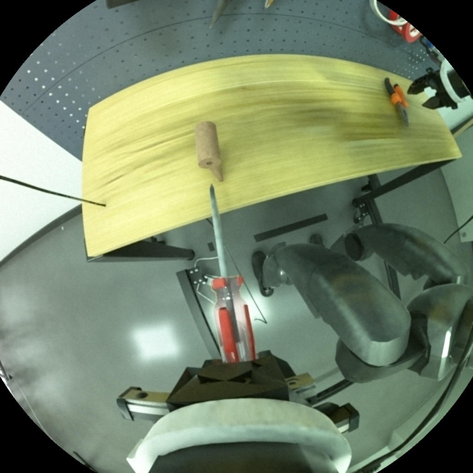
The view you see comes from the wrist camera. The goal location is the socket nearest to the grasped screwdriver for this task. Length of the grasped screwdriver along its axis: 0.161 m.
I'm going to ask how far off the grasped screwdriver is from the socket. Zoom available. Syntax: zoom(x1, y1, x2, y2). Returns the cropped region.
zoom(160, 130, 260, 230)
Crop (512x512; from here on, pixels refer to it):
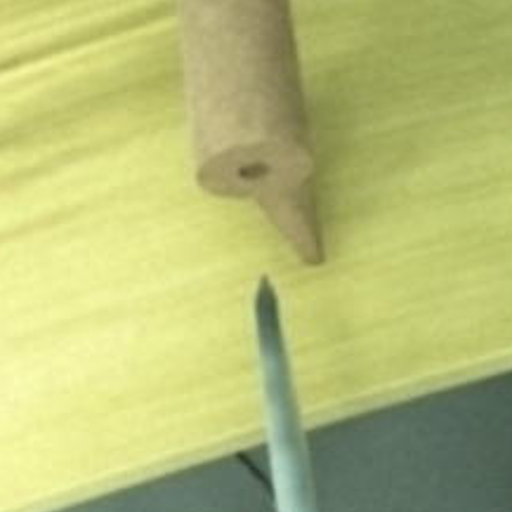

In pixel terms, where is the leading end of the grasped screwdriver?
(264, 276)

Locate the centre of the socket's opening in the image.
(254, 171)

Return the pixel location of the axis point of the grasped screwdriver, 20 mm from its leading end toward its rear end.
(278, 379)

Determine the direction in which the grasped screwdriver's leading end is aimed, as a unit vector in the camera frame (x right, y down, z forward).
[-0.17, -0.95, 0.27]

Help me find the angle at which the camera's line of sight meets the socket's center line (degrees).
61

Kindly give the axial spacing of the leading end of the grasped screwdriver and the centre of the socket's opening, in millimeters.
21

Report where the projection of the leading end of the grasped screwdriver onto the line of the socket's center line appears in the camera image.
(268, 275)

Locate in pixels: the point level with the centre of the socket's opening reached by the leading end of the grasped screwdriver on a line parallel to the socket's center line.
(251, 172)

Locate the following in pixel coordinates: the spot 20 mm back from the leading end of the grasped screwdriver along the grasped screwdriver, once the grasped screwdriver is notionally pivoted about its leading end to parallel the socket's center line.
(279, 387)

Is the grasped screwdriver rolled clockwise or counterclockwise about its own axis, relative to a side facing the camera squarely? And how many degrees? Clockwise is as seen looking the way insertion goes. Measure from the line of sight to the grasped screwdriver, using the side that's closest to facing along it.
Can't tell exactly from this view: probably between 16° clockwise and 22° counterclockwise. A closer look or another angle would help.

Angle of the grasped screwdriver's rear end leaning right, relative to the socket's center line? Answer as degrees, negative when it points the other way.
0

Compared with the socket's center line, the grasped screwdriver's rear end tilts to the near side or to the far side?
Near side

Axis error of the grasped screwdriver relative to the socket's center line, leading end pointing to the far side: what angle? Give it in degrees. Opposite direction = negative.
+10
